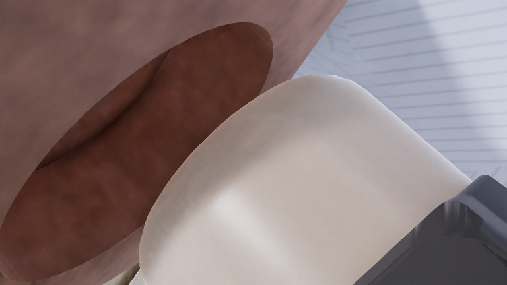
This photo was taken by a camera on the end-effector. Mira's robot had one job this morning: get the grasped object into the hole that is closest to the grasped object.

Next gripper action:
Move the grasped object 14 mm left and 17 mm closer to the camera. Then guide it straight in.
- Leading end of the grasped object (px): (226,157)
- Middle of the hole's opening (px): (152,159)
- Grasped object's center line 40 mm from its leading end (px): (334,267)
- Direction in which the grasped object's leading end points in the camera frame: [-0.69, -0.68, 0.25]
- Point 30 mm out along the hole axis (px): (238,249)
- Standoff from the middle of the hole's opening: 8 mm
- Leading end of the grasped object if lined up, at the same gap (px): (174,182)
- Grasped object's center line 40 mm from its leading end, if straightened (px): (334,266)
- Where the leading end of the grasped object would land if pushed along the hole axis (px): (205,137)
